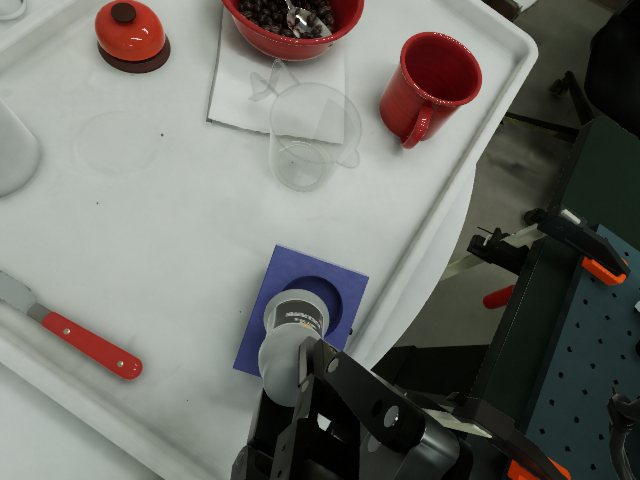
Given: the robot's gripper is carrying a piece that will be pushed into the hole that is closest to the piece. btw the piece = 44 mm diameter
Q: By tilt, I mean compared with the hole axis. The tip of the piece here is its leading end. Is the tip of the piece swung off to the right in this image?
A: Yes.

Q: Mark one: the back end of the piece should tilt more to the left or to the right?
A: right

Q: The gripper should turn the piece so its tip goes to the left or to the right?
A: So the tip goes to the left.

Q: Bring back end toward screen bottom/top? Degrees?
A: Toward screen top, 14°

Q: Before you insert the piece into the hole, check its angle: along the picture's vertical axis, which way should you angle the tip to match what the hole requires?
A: Down

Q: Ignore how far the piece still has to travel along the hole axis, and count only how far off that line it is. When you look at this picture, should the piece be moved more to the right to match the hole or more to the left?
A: right
